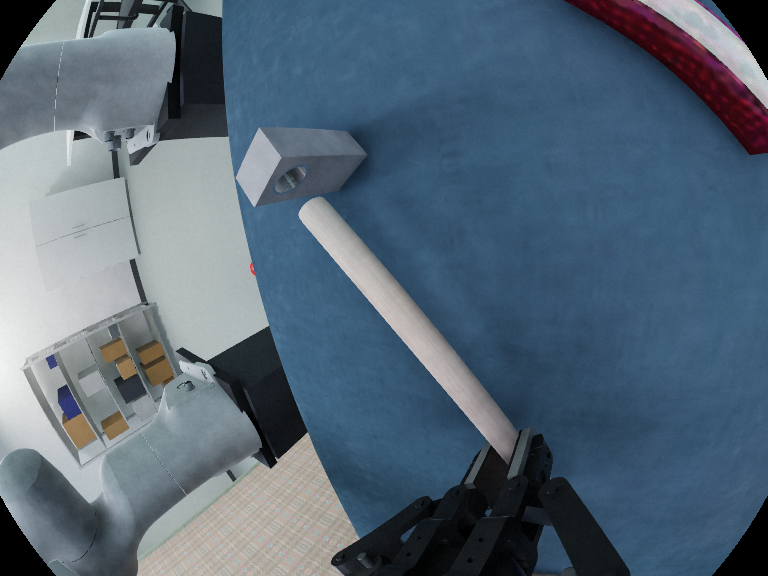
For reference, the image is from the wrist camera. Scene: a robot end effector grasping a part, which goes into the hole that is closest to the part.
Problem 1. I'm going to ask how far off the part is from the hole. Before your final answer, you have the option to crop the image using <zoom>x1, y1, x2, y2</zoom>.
<zoom>200, 160, 360, 320</zoom>
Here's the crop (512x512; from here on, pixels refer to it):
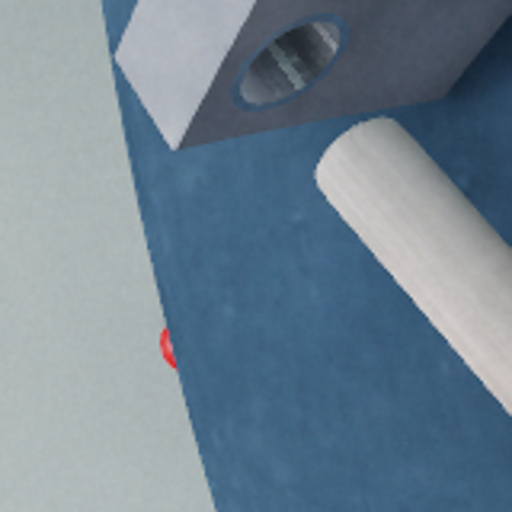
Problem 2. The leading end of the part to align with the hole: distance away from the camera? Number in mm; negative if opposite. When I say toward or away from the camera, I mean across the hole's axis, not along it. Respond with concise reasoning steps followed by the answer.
Leading end at [350, 145], hole at [291, 63]
Gap along the axis ≈ 15.6 mm
Pushed straight in, it lands at [294, 69]
Its miss has a component of 6.6 px away from the camera
Scale that way ≈ 3.2 px/mm
Offset = 6.6 / 3.2 = 2.1 mm
=> -2.1
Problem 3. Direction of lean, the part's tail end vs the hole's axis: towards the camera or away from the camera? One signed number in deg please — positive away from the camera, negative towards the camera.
3
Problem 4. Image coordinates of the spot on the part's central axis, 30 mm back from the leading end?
[480, 304]
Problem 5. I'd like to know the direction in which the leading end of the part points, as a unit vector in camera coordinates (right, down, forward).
[-0.64, -0.77, -0.02]
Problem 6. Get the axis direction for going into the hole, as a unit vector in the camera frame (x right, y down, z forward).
[-0.60, -0.80, 0.04]
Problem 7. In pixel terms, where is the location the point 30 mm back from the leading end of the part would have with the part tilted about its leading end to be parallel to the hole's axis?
[470, 309]
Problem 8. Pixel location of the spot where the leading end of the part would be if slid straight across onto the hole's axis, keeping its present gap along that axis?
[347, 140]
